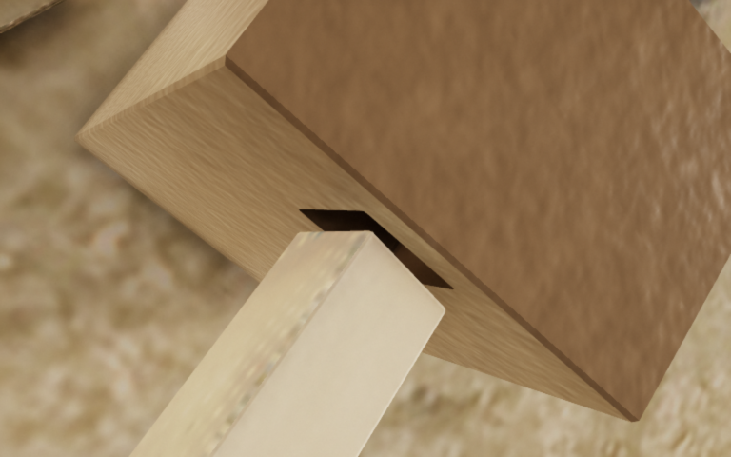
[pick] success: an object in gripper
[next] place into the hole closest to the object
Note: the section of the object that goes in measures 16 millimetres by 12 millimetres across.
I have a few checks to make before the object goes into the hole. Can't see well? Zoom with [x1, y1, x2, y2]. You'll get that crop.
[180, 37, 600, 457]
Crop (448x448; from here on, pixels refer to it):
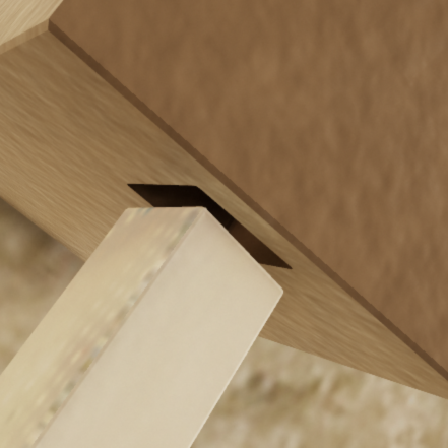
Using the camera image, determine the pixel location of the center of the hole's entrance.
(204,224)
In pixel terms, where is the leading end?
(203,242)
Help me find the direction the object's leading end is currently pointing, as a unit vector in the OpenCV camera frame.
[0.55, -0.77, 0.32]
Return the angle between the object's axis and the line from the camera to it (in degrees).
73 deg
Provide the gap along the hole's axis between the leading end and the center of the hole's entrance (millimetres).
2.5 mm
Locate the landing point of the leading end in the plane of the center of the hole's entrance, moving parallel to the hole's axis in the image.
(218,221)
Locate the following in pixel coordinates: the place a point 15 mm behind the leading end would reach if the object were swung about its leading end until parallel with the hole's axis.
(110,379)
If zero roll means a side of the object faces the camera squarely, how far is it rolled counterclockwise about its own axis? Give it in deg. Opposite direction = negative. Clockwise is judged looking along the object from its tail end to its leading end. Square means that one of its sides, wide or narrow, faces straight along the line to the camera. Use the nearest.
-24
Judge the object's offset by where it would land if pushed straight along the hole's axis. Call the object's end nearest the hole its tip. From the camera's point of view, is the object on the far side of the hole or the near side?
The near side
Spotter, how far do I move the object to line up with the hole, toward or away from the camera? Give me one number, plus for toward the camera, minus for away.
-4.2 mm
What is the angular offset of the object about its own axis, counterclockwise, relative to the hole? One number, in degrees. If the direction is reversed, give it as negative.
0
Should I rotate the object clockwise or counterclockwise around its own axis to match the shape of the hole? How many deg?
0 deg
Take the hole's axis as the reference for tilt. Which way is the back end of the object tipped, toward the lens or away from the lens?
Toward the lens
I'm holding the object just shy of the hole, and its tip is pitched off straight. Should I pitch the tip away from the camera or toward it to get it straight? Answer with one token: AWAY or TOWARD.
TOWARD
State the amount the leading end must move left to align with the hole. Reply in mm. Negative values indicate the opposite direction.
0.9
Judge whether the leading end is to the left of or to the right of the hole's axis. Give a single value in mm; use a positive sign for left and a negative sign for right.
-0.9
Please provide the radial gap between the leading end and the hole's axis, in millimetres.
4.3 mm
